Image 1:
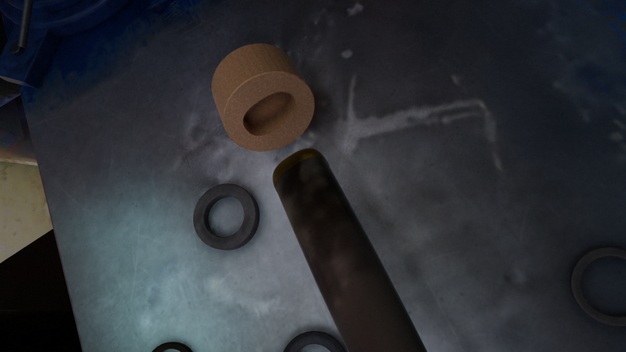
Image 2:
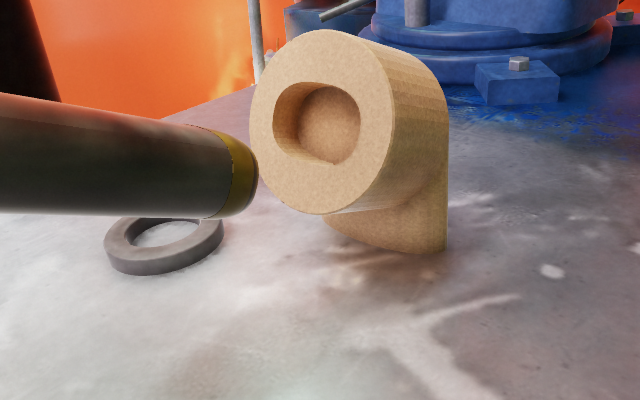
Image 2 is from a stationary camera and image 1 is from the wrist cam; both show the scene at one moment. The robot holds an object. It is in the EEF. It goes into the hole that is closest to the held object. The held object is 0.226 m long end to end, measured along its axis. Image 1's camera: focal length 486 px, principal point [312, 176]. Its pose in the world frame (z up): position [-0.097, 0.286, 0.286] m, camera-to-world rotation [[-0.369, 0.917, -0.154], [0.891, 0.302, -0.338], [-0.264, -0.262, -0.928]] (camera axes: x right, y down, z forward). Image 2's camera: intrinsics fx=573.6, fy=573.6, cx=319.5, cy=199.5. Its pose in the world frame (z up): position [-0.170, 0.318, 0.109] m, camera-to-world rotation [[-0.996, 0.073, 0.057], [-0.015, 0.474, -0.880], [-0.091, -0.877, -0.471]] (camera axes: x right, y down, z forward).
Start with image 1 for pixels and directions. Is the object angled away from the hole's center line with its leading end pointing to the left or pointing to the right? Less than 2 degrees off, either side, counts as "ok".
ok
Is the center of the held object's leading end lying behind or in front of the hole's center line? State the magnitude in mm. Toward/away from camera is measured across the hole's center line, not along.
Behind, 15 mm
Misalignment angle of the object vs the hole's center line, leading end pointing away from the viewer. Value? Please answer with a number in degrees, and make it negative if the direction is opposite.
5
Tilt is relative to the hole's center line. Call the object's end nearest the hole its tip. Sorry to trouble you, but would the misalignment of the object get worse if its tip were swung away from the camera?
Yes
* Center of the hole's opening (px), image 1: [270, 114]
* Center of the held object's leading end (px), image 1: [297, 166]
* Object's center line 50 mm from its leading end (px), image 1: [328, 228]
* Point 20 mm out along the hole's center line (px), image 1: [281, 135]
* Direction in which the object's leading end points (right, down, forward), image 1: [-0.31, -0.58, 0.76]
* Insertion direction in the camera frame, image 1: [-0.34, -0.64, 0.69]
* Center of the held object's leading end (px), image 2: [221, 174]
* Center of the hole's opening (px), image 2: [313, 123]
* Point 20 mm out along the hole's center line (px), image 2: [265, 118]
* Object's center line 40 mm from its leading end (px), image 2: [71, 158]
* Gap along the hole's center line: 31 mm
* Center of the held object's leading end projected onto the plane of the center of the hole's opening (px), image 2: [300, 172]
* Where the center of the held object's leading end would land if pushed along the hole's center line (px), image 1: [280, 132]
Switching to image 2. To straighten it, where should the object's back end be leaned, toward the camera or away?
It should be leaned away from the camera.
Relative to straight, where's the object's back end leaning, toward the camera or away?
It's leaning toward the camera.
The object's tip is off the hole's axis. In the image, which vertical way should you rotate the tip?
Up
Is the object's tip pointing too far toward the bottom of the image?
Yes
